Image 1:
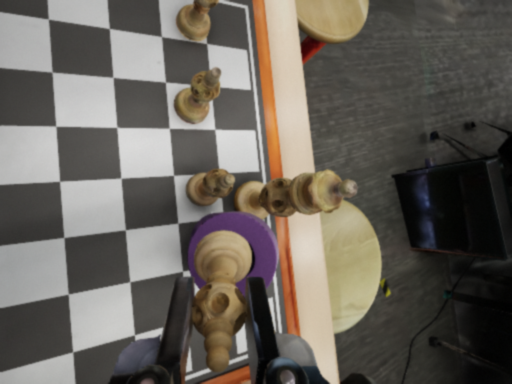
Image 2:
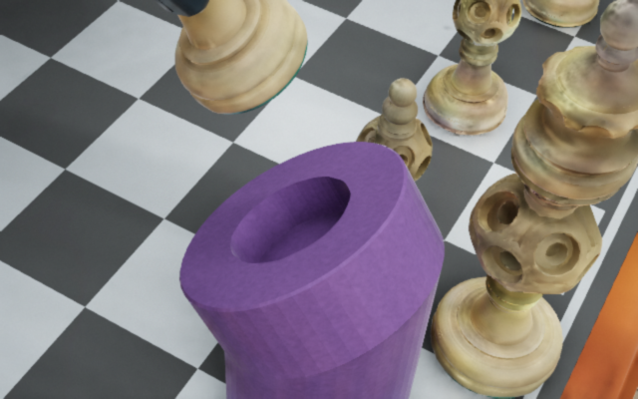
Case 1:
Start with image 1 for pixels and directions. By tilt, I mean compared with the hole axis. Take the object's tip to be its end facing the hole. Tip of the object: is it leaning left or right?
Left.
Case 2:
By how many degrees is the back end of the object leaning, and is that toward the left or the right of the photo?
11°, toward the right.
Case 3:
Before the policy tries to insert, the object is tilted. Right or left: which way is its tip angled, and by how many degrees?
Left, 11 degrees
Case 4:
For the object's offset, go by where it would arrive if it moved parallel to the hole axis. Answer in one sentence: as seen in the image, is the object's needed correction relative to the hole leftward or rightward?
Its needed correction is leftward.
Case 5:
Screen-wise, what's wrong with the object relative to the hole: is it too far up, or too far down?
It's too far up on the screen.
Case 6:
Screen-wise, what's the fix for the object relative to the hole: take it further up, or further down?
Take it further down on the screen.
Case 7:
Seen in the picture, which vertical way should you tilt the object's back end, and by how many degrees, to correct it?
Up, 20°
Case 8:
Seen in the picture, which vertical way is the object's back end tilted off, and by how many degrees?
Down, 20°
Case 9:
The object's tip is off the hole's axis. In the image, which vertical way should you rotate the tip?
Down
